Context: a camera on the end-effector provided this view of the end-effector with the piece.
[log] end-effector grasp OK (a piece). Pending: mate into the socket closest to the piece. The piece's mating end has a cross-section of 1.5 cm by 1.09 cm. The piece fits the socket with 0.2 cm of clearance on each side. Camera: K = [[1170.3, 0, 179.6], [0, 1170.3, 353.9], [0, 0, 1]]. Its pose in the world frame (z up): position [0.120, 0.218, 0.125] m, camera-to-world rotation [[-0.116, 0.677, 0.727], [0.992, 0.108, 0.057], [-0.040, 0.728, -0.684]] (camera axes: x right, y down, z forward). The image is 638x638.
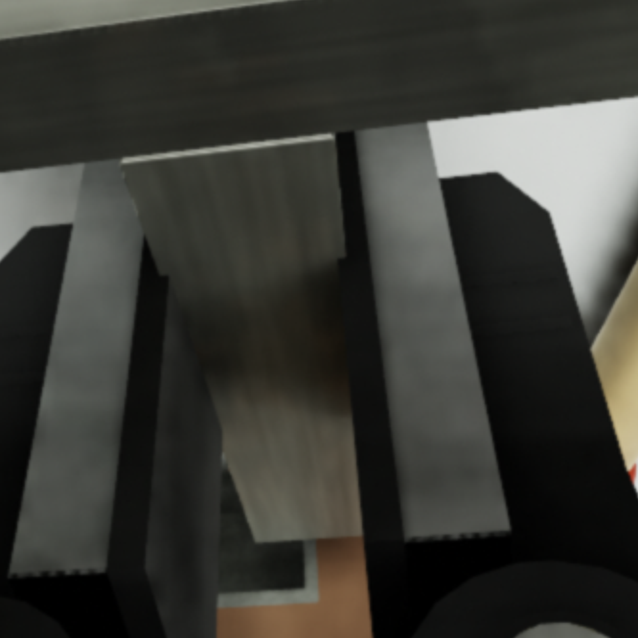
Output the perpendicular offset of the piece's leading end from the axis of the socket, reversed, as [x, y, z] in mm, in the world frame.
[2.4, -8.2, 1.0]
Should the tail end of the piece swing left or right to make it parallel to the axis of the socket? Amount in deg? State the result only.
right, 2°
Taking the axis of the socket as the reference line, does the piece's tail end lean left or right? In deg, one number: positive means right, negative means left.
-2
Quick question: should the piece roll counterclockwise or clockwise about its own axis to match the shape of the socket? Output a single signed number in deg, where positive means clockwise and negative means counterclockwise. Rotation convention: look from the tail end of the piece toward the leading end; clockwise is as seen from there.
0
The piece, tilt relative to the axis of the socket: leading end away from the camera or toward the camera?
away
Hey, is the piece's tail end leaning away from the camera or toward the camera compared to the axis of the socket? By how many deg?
toward, 15°
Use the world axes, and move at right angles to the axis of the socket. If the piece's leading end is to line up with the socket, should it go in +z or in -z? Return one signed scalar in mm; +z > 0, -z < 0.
+1
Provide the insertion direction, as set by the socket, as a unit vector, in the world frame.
[0.96, 0.28, 0.00]
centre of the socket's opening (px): [228, 511]
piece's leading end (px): [308, 466]
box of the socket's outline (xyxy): [150, 432, 305, 597]
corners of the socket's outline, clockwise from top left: [160, 443], [298, 432], [305, 588], [150, 597]
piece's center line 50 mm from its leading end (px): [243, 146]
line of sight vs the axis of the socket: 36°
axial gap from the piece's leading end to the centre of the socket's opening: 5 mm
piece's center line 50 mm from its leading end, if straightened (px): [240, 3]
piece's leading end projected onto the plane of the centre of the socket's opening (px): [313, 497]
